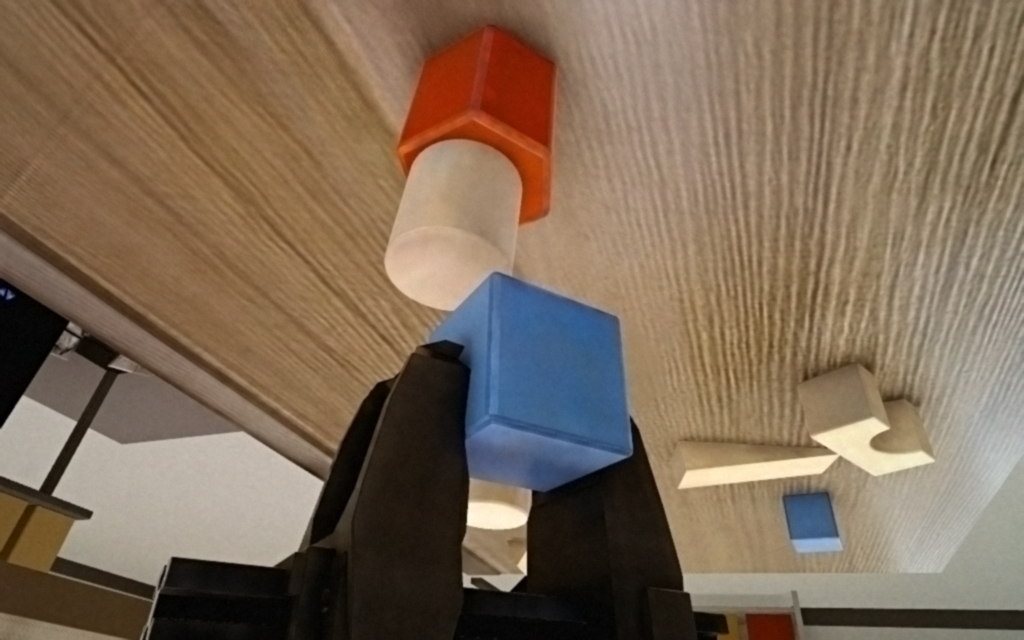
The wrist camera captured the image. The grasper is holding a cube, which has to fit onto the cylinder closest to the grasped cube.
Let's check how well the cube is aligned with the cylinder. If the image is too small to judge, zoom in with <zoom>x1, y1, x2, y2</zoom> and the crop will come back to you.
<zoom>270, 90, 820, 640</zoom>
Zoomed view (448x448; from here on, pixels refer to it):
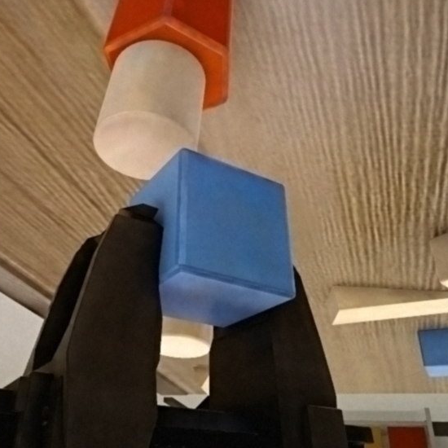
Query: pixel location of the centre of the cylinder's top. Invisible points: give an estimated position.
[144, 149]
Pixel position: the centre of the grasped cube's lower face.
[205, 191]
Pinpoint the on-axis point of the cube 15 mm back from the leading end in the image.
[204, 246]
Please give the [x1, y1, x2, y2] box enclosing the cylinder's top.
[92, 113, 196, 181]
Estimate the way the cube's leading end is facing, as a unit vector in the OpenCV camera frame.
[0.01, -0.85, 0.53]
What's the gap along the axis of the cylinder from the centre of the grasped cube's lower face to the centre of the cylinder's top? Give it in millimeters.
15.3 mm
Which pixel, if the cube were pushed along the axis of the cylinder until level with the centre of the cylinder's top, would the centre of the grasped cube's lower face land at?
[209, 146]
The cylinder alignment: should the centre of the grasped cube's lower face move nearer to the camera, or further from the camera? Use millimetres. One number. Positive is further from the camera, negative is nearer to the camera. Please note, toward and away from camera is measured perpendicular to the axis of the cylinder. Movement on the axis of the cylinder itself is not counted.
5.5
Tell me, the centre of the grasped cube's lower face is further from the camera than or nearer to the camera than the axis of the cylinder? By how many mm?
nearer, 5.5 mm
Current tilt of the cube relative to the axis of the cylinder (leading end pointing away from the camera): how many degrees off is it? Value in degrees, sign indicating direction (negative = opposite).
-4
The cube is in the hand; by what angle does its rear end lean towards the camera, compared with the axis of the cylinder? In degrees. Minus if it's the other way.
-4
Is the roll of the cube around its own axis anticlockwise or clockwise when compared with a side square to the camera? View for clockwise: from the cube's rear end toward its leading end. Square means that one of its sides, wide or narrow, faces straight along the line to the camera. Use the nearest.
clockwise
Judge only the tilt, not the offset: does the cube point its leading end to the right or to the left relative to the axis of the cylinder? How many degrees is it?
left, 5°
